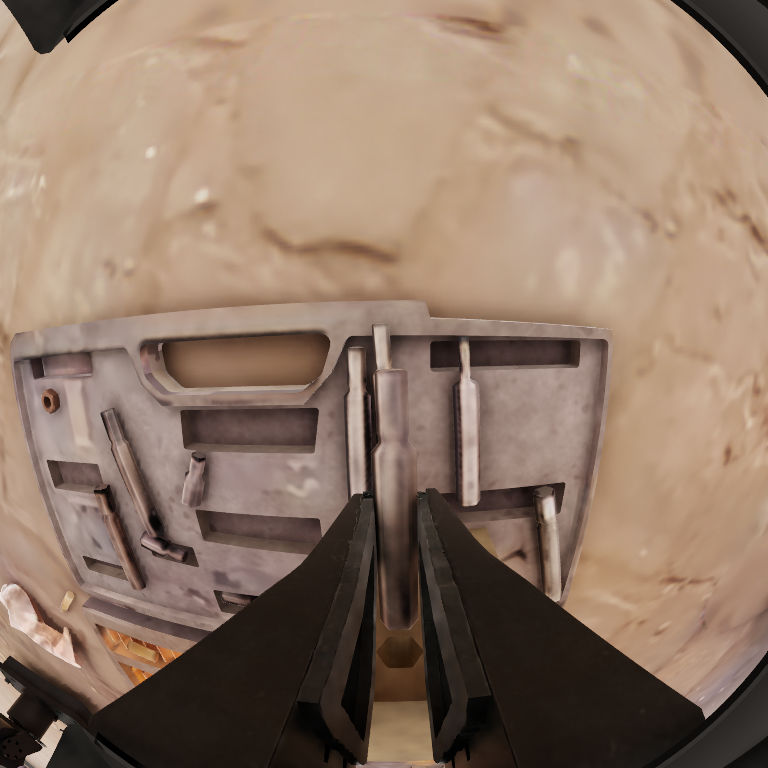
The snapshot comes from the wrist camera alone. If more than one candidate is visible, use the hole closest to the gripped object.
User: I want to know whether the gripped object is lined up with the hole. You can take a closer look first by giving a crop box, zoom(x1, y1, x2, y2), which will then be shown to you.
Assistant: zoom(270, 480, 500, 710)
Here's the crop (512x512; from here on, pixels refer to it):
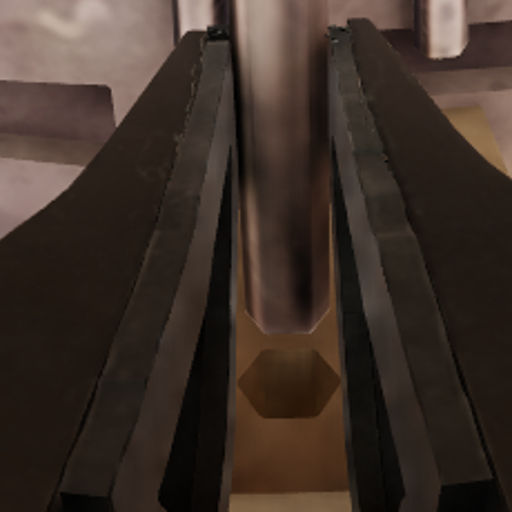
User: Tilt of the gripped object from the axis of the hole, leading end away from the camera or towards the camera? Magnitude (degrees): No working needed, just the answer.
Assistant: 6 degrees towards
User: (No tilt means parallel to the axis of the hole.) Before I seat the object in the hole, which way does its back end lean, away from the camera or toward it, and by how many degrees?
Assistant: Away from the camera, by 6 degrees.
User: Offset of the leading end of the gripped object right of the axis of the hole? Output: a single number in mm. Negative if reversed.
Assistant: 0
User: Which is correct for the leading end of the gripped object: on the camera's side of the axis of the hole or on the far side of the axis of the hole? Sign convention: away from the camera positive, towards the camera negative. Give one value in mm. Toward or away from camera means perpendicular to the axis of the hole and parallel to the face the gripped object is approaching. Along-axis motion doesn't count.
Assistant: 0
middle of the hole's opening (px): (289, 382)
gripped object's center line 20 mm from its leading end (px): (284, 197)
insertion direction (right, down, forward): [0.04, 0.98, 0.20]
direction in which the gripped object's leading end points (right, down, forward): [0.04, 0.99, 0.10]
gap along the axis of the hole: 16 mm
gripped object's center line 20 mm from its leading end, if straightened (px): (284, 207)
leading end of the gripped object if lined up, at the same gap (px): (287, 312)
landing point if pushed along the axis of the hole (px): (289, 383)
